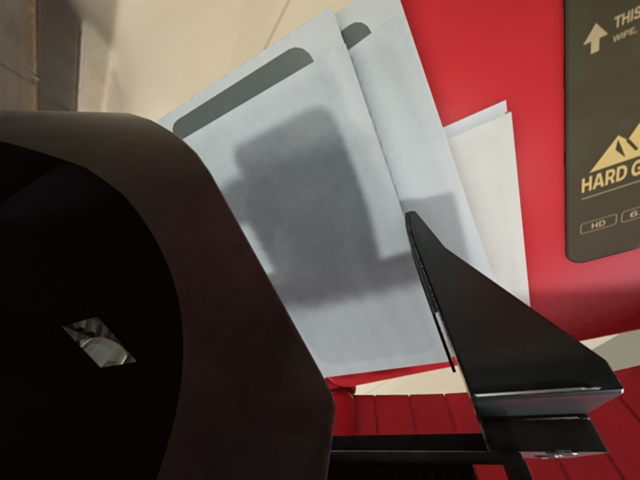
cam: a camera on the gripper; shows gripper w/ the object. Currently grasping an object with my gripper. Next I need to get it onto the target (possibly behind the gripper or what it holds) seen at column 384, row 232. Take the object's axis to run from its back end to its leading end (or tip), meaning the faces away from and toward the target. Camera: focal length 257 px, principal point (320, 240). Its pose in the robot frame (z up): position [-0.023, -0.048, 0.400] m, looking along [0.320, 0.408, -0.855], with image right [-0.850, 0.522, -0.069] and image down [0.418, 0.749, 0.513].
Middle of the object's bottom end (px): (327, 266)
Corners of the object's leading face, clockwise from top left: (143, 129), (331, 5), (451, 359), (325, 376)
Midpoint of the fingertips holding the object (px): (323, 249)
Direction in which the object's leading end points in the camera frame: [0.14, -0.53, 0.84]
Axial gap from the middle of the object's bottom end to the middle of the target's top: 19.0 mm
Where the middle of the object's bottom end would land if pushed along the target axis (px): (329, 246)
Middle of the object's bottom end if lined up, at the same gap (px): (390, 252)
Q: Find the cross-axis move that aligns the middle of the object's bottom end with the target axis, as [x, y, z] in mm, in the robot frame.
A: [-30.5, 7.0, 0.0]
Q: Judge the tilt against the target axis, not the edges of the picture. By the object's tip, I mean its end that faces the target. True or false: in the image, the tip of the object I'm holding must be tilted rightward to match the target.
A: False
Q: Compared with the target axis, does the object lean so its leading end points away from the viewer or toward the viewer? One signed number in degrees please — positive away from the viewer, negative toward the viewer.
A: -0.9
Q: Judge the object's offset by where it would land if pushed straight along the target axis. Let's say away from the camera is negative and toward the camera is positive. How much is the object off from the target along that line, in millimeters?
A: -5.3 mm
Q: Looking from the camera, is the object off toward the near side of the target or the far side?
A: Far side
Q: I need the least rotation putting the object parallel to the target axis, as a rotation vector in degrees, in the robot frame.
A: [-1, -4, 0]
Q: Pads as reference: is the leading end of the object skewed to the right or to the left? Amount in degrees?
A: Hard to tell from this view: somewhere between 43.0° left and 15.0° right. A closer look or another angle would help.
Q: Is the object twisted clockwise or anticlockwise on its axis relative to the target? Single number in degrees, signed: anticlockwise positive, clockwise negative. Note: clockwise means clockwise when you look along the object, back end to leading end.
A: -6.3
